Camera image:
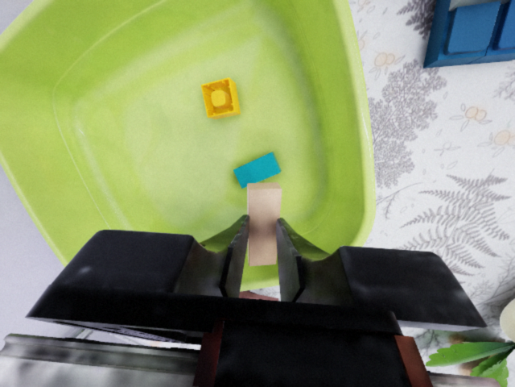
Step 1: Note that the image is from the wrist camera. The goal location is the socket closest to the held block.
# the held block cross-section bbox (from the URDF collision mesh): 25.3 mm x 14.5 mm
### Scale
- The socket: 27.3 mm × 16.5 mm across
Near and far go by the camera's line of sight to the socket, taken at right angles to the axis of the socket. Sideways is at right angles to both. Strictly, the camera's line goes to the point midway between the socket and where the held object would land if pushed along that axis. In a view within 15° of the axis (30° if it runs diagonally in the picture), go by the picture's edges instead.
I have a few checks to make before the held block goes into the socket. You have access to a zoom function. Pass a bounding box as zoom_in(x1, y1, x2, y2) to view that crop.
zoom_in(160, 140, 380, 360)
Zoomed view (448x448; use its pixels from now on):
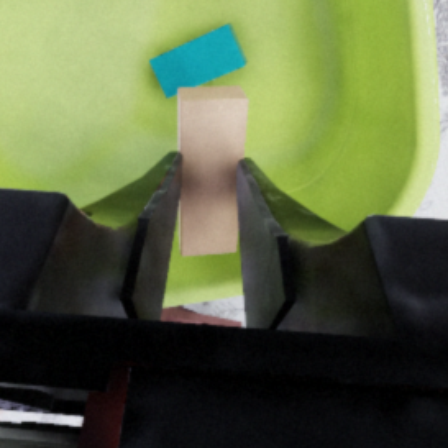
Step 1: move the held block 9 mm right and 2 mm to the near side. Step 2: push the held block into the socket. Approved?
No. Tilt the held block's rear end 15° right and 6° to the near side, pivoting on its leading end. Turn it 9° clockwise, as seen from its rear end. Then make that move, and slide it straight in.
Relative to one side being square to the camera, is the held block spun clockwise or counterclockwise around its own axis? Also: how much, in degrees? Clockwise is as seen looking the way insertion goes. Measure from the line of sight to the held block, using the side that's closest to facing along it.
counterclockwise, 9°
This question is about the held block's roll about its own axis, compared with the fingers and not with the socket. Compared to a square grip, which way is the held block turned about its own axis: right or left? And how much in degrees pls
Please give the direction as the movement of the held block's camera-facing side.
right, 10°
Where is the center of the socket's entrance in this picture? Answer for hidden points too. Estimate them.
(186, 334)
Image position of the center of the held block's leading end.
(206, 243)
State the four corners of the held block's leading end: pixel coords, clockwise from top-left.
(178, 233), (230, 230), (236, 253), (180, 257)
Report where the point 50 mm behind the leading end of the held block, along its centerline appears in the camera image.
(210, 149)
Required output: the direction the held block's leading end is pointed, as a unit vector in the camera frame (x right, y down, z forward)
[-0.02, 0.91, 0.41]
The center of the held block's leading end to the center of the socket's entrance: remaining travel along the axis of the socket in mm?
80 mm
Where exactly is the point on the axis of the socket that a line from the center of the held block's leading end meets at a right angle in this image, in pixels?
(223, 254)
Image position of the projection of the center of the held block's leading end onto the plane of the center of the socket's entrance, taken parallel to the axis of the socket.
(174, 324)
